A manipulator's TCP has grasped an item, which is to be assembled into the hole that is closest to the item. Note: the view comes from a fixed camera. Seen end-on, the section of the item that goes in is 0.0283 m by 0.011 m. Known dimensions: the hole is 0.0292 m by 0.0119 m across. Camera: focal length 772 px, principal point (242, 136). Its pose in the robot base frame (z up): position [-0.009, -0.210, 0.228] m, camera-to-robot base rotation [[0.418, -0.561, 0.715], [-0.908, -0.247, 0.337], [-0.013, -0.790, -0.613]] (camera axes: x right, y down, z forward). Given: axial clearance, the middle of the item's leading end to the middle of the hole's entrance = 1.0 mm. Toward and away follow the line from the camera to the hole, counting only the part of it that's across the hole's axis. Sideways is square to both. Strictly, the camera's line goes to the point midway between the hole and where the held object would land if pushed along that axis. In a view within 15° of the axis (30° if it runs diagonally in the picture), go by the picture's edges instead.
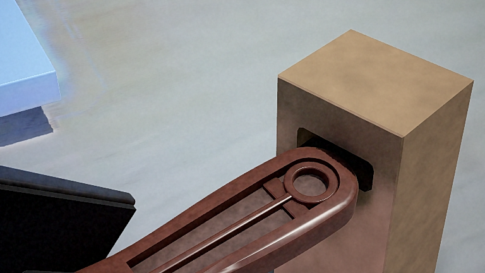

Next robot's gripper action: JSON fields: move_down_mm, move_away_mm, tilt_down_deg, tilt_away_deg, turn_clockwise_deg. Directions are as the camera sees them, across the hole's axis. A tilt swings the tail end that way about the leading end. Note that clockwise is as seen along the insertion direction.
{"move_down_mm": -4.7, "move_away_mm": 2.6, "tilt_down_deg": 7, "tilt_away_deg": -10, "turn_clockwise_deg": -7}
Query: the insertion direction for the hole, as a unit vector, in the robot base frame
[0.95, -0.31, 0.00]
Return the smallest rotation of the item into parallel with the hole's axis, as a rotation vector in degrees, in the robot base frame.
[1, 4, 11]
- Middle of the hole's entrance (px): (333, 159)
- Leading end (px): (345, 169)
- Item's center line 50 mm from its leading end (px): (208, 249)
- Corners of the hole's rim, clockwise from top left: (297, 124), (374, 165), (371, 195), (296, 154)
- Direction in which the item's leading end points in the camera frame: [0.81, -0.42, 0.41]
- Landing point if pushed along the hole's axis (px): (347, 168)
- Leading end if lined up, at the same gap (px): (331, 160)
